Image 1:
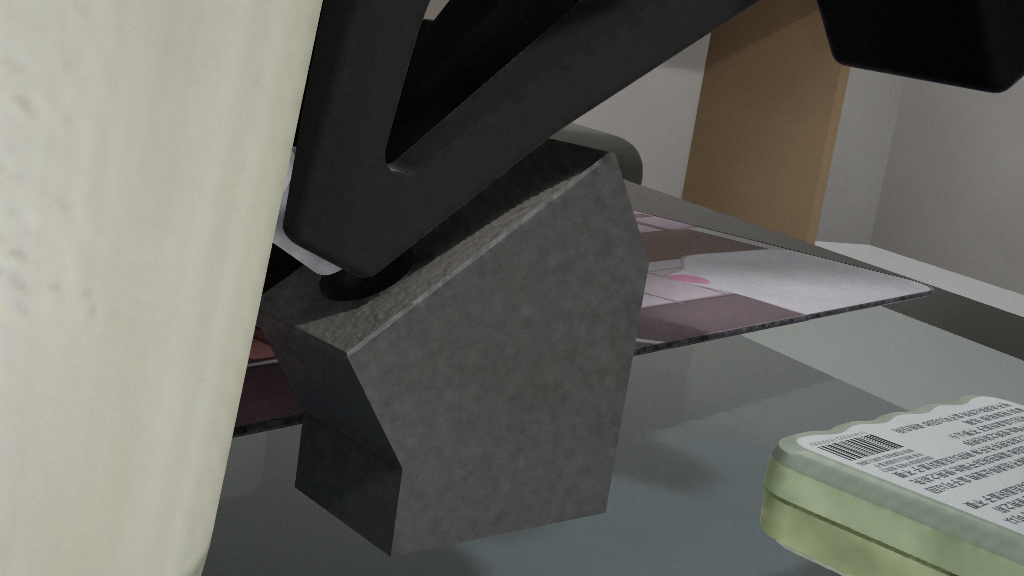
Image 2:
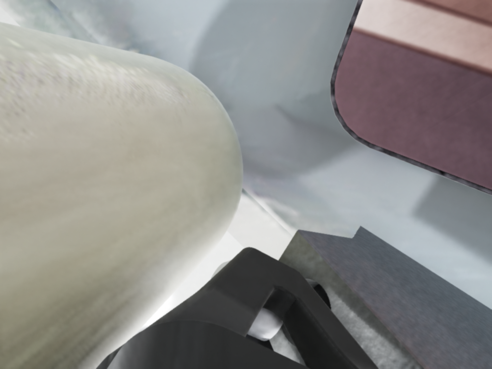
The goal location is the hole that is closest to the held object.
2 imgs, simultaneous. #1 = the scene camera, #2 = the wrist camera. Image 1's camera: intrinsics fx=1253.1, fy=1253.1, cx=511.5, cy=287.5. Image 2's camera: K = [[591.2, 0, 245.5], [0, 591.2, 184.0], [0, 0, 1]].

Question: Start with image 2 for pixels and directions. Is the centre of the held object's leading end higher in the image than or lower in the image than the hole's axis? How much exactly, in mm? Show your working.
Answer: Leading end at (273, 310), hole at (304, 313)
Gap along the axis ≈ 7.8 mm
Pushed straight in, it lands at (297, 311)
Its miss has a component of 1.7 px up in the image
Scale that way ≈ 4.55 px/mm
Offset = 1.7 / 4.55 = 0.4 mm
Final answer: Higher, 0.4 mm
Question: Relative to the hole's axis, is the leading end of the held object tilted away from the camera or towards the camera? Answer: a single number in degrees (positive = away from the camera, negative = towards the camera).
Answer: -19
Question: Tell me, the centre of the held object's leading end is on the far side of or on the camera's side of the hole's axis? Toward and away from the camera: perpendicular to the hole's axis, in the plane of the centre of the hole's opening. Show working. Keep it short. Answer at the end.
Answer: Image 2: leading end at (273, 310), hole at (304, 313)
Image 1: leading end at (342, 234), hole at (367, 269)
Let g be the gap along the axis, d the offset away from image 2's camera, and s the offset downward in image 2
s ≈ -0.4 mm
In image 2 it looks 6.6 mm out along the axis: 0.66 g + 0.75 d = 6.6
In image 1 it looks 6.1 mm out along the axis: 0.88 g - 0.43 d - 0.2 s = 6.1
Solving: g = 7.8 mm, d = 1.9 mm
Final answer: Far side
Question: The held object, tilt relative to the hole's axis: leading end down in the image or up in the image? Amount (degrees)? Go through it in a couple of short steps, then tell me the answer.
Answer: Leading end at (273, 310)
10 mm back along its center line: (234, 293)
If it were straight, that would be at (239, 309)
The difference has a component of 16.1 px up in the image
At about 4.88 px/mm, that's 16.1 / 4.88 = 3.3 mm
Its rear end leans asin(3.3 / 10) = 19° that way, so its leading end points down in the image
Final answer: Down, 19 degrees
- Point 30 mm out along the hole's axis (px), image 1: (285, 91)
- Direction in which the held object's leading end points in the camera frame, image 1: [0.62, 0.47, 0.63]
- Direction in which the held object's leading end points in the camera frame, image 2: [0.85, 0.43, 0.31]
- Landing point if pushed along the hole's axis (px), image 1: (362, 277)
